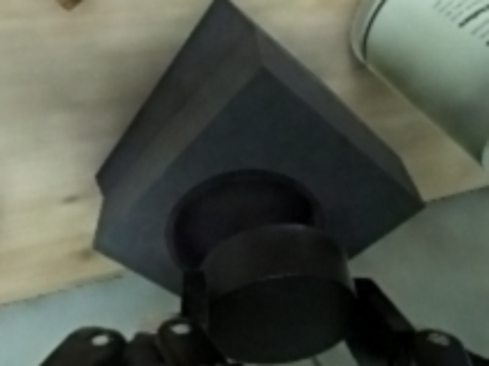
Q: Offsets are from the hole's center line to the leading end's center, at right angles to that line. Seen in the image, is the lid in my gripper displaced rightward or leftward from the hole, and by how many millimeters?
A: Rightward, 7.7 mm

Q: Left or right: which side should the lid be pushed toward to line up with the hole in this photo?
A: left

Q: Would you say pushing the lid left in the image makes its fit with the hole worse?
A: No

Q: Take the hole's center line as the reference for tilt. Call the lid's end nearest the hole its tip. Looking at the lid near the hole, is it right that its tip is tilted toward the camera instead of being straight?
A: Yes

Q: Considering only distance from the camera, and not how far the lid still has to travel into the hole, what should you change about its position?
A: Move it closer to the camera
